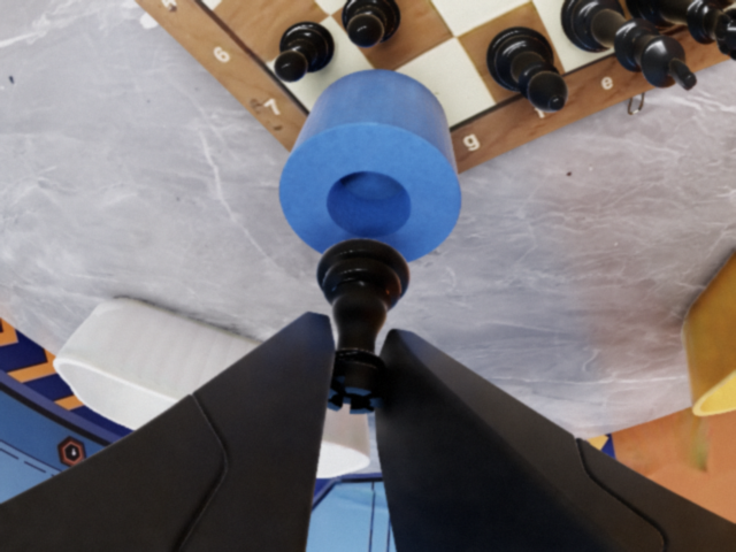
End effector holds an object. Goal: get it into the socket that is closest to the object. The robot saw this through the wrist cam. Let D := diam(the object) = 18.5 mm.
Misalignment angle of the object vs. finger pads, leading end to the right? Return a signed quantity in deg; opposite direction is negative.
2
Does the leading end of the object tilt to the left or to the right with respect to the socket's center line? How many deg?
left, 1°
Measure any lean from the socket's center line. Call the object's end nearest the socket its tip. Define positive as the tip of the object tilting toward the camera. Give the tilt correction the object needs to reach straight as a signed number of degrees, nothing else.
3
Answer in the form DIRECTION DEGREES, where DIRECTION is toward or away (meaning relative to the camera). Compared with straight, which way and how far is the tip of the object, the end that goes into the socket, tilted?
away 3
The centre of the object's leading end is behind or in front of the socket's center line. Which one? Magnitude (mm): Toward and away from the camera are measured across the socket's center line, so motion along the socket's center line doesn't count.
in front, 3.3 mm
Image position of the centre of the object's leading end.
[363, 270]
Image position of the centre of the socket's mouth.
[368, 206]
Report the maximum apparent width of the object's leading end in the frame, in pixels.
92 px
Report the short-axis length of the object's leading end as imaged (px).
64 px
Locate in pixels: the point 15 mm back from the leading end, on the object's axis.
[357, 332]
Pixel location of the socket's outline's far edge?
[364, 237]
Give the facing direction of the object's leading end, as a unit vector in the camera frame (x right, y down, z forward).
[0.07, -0.73, 0.68]
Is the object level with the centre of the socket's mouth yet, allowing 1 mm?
no
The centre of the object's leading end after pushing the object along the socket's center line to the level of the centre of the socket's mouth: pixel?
[372, 196]
